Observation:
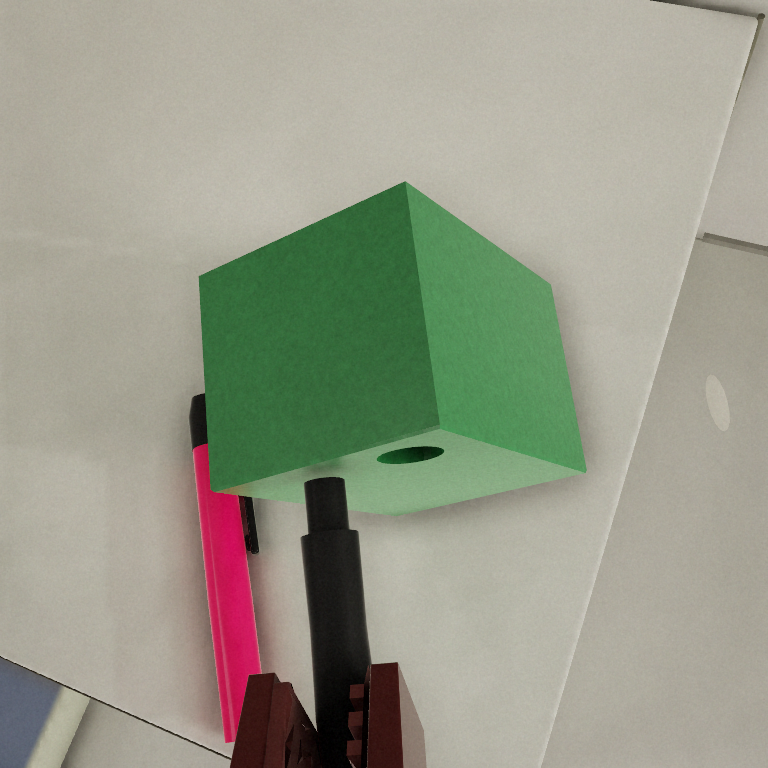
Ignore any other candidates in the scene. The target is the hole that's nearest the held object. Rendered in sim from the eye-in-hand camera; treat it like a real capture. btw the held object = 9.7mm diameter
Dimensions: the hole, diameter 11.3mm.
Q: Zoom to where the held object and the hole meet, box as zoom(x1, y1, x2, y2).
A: zoom(90, 378, 480, 768)
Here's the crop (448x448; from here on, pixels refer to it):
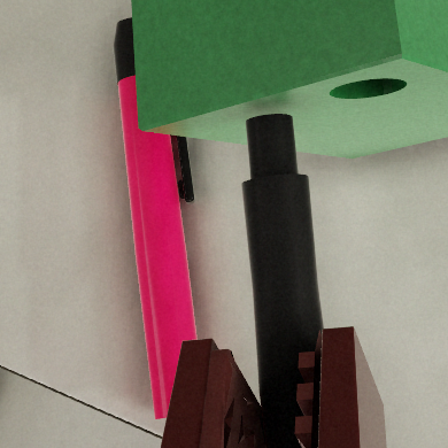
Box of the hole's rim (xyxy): [329, 78, 407, 98]
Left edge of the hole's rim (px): (329, 93)
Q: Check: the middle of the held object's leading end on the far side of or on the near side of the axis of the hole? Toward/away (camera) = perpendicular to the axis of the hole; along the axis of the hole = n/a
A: Far side
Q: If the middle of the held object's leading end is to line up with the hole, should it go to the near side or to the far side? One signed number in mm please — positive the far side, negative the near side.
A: -3
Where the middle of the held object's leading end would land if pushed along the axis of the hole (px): (267, 105)
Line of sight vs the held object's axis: 77°
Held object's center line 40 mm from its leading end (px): (297, 410)
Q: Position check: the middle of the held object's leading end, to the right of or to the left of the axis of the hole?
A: Left
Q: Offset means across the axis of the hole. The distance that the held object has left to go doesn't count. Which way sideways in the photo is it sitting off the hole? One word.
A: left
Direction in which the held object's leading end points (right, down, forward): [-0.12, -0.94, 0.32]
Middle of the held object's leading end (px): (269, 119)
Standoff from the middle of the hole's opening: 2 mm
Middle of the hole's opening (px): (368, 88)
